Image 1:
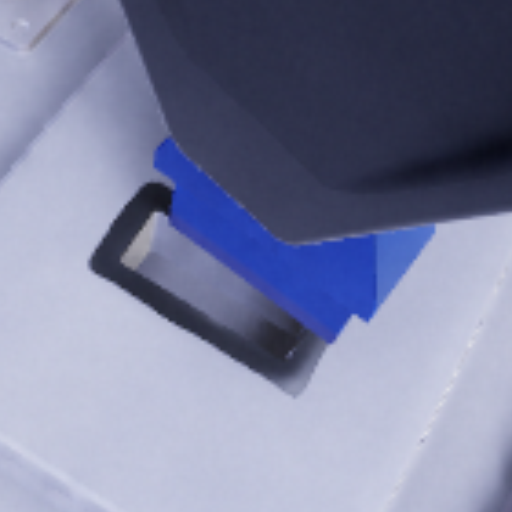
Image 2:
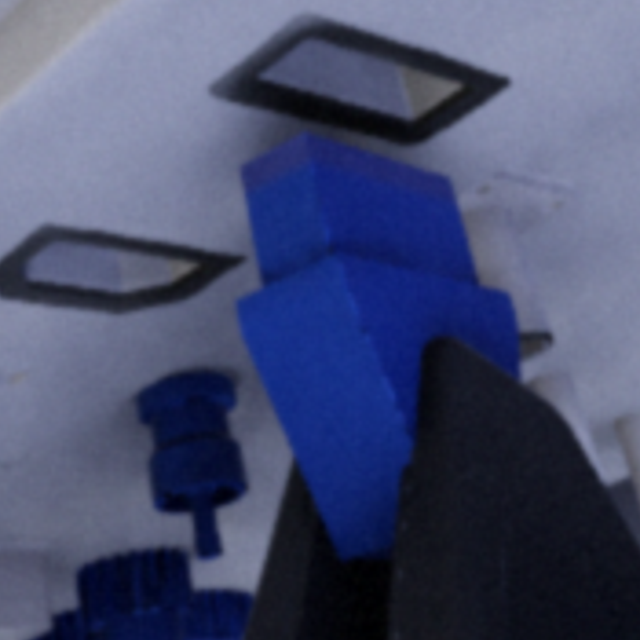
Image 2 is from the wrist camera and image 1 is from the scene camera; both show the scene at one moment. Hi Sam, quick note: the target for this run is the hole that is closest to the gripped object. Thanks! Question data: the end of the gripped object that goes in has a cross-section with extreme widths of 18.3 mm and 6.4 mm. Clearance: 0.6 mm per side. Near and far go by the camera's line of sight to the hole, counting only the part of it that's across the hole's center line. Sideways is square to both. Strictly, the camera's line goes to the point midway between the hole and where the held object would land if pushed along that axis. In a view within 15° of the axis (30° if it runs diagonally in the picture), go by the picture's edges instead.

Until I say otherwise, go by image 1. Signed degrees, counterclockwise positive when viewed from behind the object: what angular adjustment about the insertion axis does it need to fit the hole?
+7

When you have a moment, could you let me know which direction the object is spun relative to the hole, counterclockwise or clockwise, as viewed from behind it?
Clockwise

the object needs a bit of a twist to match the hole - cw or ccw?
ccw

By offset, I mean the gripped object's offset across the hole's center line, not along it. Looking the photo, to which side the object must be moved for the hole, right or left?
Left

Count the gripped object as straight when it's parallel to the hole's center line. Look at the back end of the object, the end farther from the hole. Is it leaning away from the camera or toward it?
Away

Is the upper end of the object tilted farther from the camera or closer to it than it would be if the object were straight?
farther

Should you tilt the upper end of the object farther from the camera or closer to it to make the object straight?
closer
